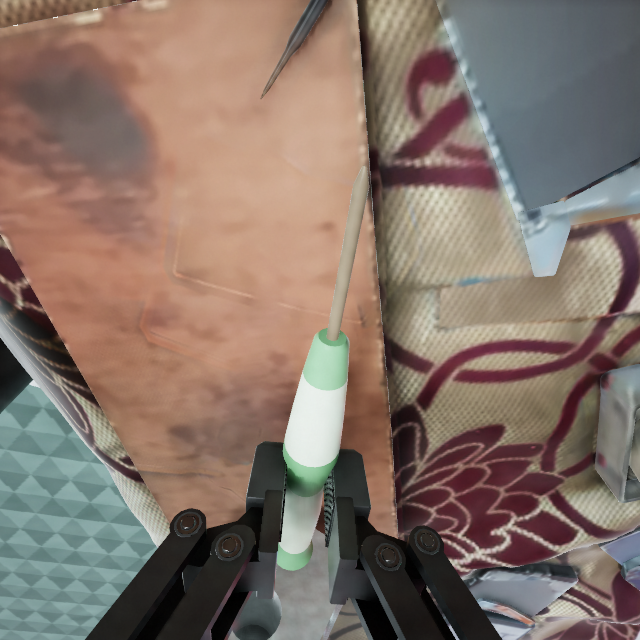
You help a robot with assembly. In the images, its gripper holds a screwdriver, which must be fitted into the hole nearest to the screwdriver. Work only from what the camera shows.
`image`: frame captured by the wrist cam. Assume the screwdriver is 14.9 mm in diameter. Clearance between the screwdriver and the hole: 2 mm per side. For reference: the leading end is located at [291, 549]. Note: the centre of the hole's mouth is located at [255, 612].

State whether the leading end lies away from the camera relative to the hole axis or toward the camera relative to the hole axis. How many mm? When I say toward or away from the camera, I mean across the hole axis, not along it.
away, 12 mm
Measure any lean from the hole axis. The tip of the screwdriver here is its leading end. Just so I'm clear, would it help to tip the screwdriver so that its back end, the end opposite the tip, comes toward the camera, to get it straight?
No
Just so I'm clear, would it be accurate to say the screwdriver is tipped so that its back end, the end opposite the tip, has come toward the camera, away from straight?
Yes
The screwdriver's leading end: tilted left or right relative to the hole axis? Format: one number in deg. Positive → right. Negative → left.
1
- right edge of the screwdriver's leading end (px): [311, 552]
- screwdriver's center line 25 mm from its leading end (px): [297, 518]
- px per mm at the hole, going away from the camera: 3.2
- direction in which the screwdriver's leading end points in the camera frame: [-0.12, 0.77, 0.62]
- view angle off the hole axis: 23°
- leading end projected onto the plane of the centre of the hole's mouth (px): [286, 580]
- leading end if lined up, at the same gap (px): [259, 580]
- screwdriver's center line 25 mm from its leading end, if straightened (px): [300, 506]
